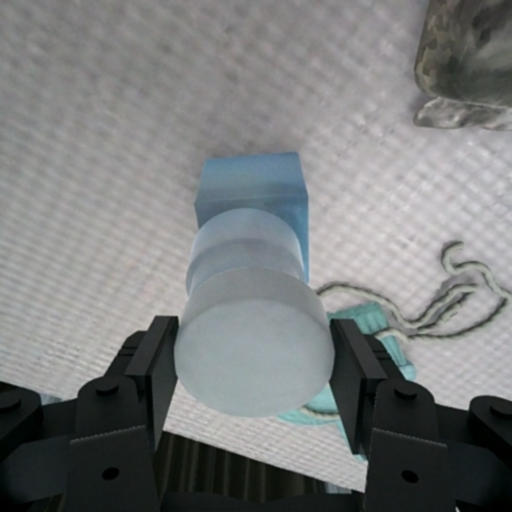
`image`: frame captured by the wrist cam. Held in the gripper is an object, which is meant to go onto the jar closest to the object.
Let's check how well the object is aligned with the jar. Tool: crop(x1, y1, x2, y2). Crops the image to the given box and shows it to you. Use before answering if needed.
crop(70, 160, 340, 430)
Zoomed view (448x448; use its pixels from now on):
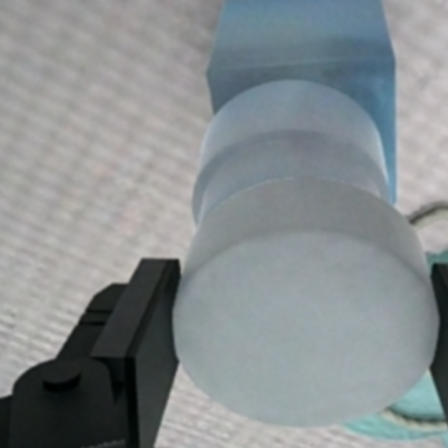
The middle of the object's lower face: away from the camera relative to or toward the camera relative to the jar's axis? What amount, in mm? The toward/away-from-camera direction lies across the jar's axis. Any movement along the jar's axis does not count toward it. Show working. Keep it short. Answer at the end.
Leading end at [305, 277], jar at [291, 256]
Gap along the axis ≈ 14.8 mm
Pushed straight on, it lands at [305, 230]
Its miss has a component of 26.2 px toward the camera
Scale that way ≈ 3.22 px/mm
Offset = 26.2 / 3.22 = 8.1 mm
=> toward, 8.1 mm
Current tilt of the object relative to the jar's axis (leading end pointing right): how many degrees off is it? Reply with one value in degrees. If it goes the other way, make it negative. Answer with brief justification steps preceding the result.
Leading end at [305, 277]
10 mm back along its center line: [305, 310]
If it were straight, that would be at [306, 313]
The difference has a component of 0.8 px left
At about 5.06 px/mm, that's 0.8 / 5.06 = 0.2 mm
Its tail end leans asin(0.2 / 10) = 1° that way, so its leading end points right
=> 1
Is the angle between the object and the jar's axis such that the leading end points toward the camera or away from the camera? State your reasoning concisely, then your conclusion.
If it were straight, the object would be seen about 45° from end-on
It's seen about 40° from end-on
Its tail end leans 45 - 40 = 5° toward the camera, so its leading end points away from the camera
=> away
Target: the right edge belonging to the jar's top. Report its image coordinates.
[388, 256]
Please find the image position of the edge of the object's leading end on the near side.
[306, 174]
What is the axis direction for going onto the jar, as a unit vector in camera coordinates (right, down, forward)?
[-0.01, -0.58, 0.81]
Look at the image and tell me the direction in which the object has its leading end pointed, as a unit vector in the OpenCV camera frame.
[0.00, -0.50, 0.86]
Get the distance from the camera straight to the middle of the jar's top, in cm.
16.2 cm
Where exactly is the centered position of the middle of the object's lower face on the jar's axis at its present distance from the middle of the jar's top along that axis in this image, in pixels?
[290, 303]
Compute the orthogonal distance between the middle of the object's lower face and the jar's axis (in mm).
8.7 mm
